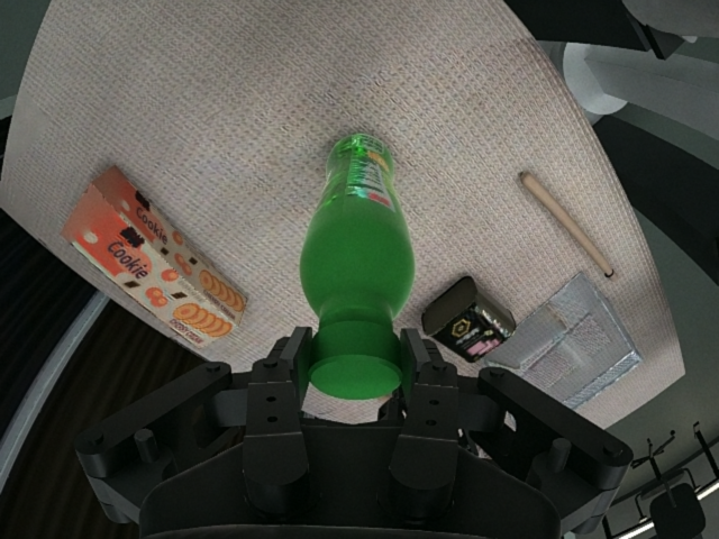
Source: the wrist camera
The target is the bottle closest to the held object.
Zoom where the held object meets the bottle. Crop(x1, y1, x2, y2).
crop(310, 290, 450, 430)
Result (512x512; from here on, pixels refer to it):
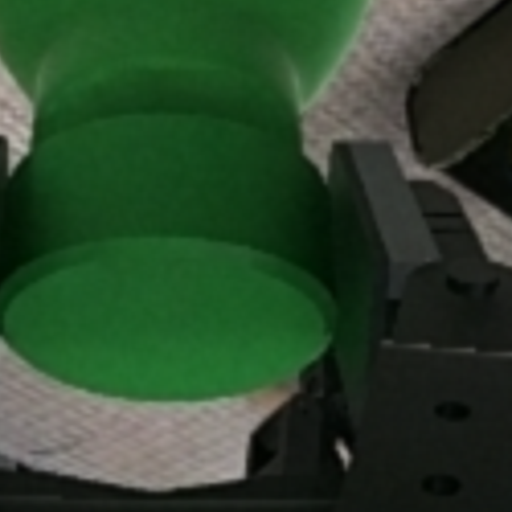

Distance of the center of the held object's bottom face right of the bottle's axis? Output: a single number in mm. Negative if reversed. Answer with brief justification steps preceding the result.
Leading end at (167, 210), bottle at (166, 169)
Gap along the axis ≈ 4.0 mm
Pushed straight on, it lands at (168, 187)
Its miss has a component of 2.9 px right
Scale that way ≈ 8.09 px/mm
Offset = 2.9 / 8.09 = 0.4 mm
Answer: 0.4

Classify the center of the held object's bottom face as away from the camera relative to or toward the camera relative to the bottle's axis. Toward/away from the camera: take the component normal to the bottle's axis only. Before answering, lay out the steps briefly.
Leading end at (167, 210), bottle at (166, 169)
Gap along the axis ≈ 4.0 mm
Pushed straight on, it lands at (168, 187)
Its miss has a component of 18.0 px away from the camera
Scale that way ≈ 5.58 px/mm
Offset = 18.0 / 5.58 = 3.2 mm
Answer: Away

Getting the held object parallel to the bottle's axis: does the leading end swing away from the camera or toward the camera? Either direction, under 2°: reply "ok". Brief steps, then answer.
Leading end at (167, 210)
10 mm back along its center line: (165, 281)
If it were straight, that would be at (166, 273)
The difference has a component of 9.2 px away from the camera
At about 5.37 px/mm, that's 9.2 / 5.37 = 1.7 mm
Its back end leans asin(1.7 / 10) = 10° that way, so its leading end points toward the camera
Answer: Away
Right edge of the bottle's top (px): (301, 171)
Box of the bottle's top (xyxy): [31, 68, 299, 255]
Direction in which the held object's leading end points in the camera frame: [0.02, -0.71, 0.71]
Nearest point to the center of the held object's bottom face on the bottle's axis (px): (165, 192)
